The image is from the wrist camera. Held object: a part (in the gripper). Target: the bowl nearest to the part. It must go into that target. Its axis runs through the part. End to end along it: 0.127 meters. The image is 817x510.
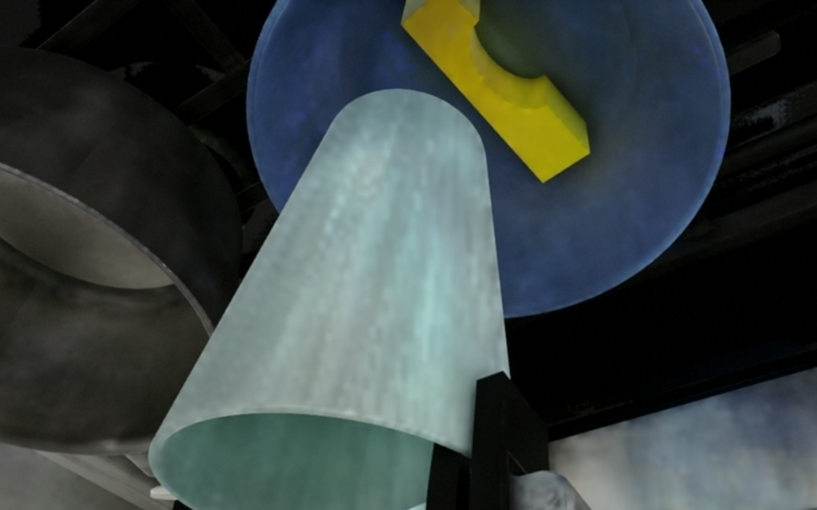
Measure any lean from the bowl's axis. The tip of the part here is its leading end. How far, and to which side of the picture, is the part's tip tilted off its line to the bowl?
2.1° to the right
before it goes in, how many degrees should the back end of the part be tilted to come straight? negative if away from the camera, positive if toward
+6.2°
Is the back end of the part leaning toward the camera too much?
No
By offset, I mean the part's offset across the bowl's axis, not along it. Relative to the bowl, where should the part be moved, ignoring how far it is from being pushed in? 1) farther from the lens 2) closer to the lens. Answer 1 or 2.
1
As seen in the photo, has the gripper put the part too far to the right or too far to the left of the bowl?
It has put it too far to the left.
